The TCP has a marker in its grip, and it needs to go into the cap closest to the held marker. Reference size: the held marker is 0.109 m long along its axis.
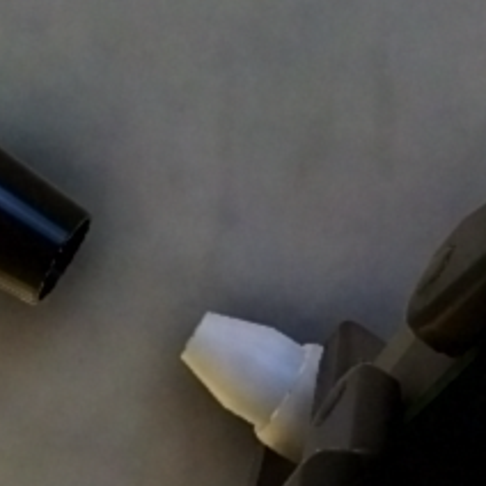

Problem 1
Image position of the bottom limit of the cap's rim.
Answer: (39, 301)

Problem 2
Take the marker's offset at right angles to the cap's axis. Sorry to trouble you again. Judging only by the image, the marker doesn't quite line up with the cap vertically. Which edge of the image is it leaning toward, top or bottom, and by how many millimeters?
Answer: Top, 0.7 mm

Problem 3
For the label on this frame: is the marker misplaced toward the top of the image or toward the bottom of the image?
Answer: Top

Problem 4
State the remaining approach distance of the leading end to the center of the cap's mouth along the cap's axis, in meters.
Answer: 0.0234 m

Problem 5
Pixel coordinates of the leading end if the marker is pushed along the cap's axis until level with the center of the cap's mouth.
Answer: (66, 255)

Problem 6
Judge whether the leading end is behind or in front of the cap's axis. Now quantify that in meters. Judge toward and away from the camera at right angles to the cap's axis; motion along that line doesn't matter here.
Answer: Can't tell exactly from this view: somewhere between 0.0050 m in front and 0.0060 m behind. A closer look or another angle would help.

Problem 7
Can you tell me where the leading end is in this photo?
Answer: (194, 334)

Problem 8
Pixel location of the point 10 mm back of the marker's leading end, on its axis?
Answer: (248, 367)

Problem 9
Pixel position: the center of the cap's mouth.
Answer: (64, 259)

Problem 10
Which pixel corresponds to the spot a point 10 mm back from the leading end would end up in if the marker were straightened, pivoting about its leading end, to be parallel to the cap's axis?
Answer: (248, 367)

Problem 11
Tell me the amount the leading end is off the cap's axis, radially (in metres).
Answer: 0.0007
